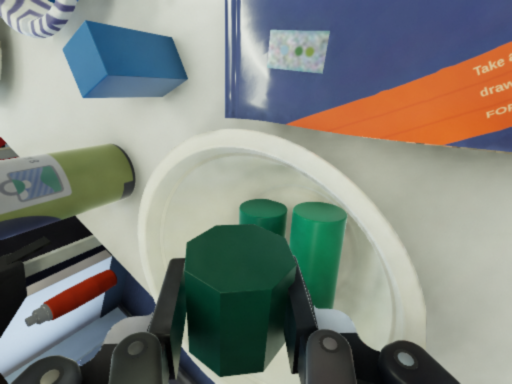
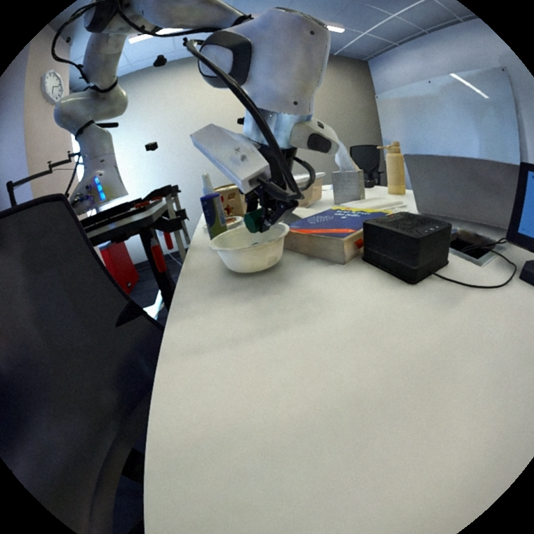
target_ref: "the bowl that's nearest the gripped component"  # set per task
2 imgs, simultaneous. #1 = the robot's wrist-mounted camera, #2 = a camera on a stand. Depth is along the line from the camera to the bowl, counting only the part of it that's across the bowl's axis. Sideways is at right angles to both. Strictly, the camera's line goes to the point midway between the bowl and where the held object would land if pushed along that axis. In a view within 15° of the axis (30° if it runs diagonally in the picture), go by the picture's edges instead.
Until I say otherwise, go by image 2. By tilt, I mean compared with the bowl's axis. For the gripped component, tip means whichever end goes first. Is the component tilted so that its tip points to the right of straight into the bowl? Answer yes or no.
yes
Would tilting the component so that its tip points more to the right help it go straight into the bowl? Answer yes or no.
no
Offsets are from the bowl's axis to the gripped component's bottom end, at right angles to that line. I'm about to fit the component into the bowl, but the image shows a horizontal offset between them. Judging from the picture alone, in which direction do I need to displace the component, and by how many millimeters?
Left, 24.6 mm.
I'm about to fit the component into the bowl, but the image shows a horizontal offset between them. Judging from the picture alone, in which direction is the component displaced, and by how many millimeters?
Right, 24.6 mm.
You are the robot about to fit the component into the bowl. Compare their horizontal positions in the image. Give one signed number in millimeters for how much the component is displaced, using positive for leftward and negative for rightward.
-24.6 mm
